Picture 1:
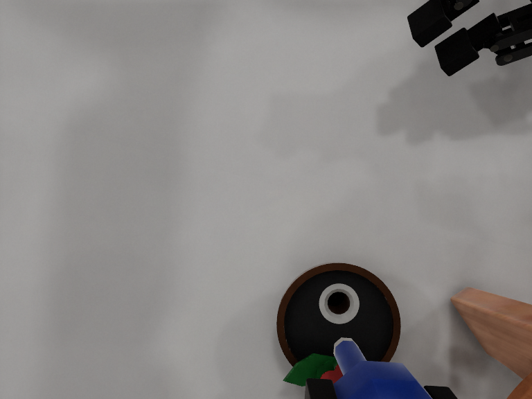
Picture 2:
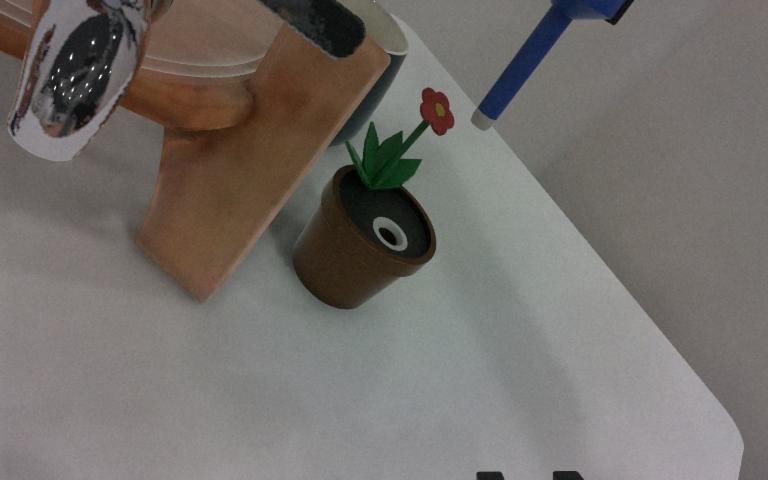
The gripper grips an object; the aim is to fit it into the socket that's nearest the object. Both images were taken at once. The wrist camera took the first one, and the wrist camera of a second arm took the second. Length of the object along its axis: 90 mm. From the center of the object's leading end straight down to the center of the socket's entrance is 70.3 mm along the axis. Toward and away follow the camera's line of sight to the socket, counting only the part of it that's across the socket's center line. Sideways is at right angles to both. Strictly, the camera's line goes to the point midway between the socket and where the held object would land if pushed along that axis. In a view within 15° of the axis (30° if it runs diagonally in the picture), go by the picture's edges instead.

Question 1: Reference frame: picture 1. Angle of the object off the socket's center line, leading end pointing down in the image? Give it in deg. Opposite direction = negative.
-5.8
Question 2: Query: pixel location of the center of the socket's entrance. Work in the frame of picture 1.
(339, 303)
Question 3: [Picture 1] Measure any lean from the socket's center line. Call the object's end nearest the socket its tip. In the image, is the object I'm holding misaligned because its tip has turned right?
No
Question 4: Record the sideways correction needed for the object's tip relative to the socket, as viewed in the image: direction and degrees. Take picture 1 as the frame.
Right, 3.7°
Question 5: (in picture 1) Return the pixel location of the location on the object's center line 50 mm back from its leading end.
(367, 391)
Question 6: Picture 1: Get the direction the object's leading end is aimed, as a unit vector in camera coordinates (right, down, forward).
[-0.03, -0.06, 1.00]
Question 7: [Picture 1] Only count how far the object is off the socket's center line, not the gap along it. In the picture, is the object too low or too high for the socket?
It's too low in the picture.
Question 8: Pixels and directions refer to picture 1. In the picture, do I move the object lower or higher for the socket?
Move it higher in the picture.
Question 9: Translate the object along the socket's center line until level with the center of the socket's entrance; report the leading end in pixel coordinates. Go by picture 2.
(387, 219)
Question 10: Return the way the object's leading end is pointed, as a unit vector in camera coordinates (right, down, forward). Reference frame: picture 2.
[-0.49, 0.67, 0.55]
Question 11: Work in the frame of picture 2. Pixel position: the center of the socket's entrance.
(390, 233)
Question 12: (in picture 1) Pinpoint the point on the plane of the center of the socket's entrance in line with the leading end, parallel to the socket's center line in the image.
(332, 320)
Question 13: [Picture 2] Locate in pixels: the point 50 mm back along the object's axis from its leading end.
(549, 28)
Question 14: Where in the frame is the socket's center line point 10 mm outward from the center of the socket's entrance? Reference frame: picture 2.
(402, 221)
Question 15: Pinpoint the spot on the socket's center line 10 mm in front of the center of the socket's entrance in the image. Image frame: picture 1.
(340, 306)
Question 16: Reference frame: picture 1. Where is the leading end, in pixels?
(344, 347)
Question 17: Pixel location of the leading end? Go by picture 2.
(478, 124)
